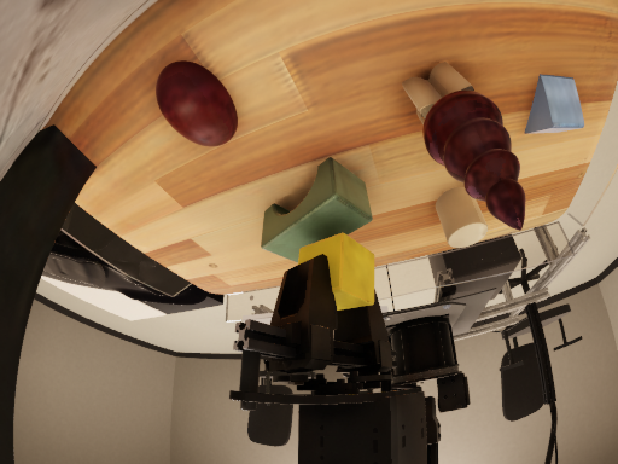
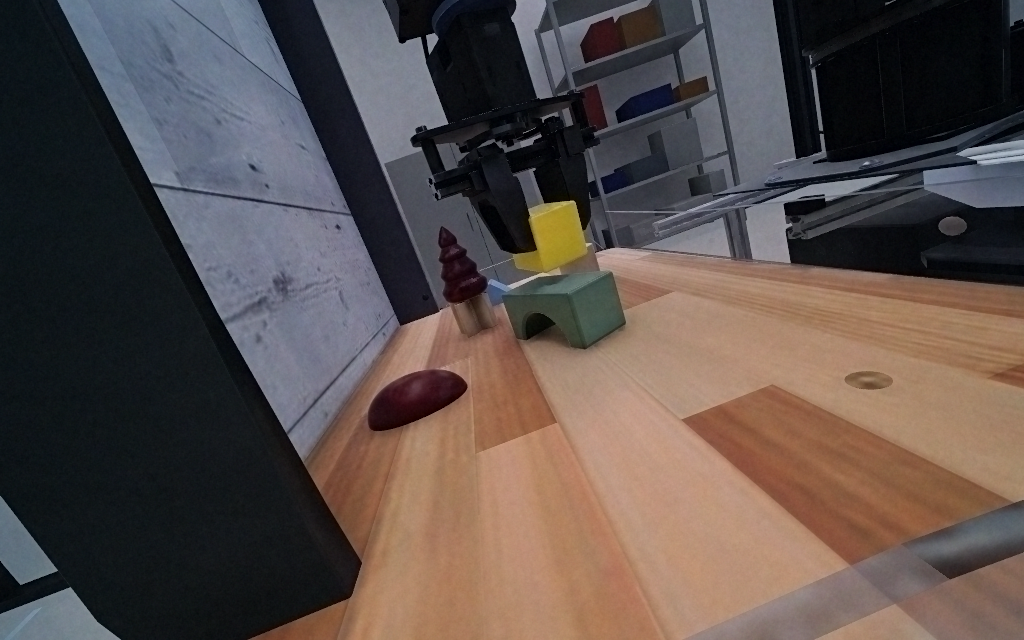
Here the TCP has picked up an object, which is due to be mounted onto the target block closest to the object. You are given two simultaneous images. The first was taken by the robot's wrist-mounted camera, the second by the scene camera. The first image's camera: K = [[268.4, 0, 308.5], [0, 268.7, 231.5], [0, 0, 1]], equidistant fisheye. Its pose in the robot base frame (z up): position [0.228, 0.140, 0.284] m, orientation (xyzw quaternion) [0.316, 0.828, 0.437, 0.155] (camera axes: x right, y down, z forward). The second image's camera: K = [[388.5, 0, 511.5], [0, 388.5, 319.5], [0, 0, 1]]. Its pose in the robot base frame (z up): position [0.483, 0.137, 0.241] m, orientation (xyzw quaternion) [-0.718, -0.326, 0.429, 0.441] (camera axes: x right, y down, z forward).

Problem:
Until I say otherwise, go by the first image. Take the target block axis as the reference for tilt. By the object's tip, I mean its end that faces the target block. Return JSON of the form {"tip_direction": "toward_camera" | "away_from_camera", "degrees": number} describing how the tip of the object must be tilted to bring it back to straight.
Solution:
{"tip_direction": "away_from_camera", "degrees": 4}
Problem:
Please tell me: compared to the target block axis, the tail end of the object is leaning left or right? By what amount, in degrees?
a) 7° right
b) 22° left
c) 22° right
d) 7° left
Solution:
d
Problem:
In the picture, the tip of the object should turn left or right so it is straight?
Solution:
left
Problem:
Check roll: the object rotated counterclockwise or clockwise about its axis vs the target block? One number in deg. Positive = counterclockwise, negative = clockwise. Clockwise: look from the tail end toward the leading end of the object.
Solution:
-5
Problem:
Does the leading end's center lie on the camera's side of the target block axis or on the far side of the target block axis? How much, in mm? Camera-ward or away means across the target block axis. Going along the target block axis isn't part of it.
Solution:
Far side, 2.2 mm
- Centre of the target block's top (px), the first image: (313, 236)
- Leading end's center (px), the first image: (337, 250)
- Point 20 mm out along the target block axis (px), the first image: (314, 268)
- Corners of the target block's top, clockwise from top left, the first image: (259, 248), (334, 195), (374, 221), (298, 264)
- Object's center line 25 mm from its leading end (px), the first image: (335, 295)
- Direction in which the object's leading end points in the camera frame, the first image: [0.09, -0.86, 0.50]
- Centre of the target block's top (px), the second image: (550, 282)
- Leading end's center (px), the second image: (551, 261)
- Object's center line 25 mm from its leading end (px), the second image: (539, 217)
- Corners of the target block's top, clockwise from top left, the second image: (499, 294), (538, 276), (612, 269), (567, 292)
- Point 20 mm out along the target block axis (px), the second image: (538, 246)
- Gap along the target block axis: 8.8 mm
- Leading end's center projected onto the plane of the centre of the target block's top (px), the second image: (556, 276)
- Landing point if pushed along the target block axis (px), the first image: (336, 236)
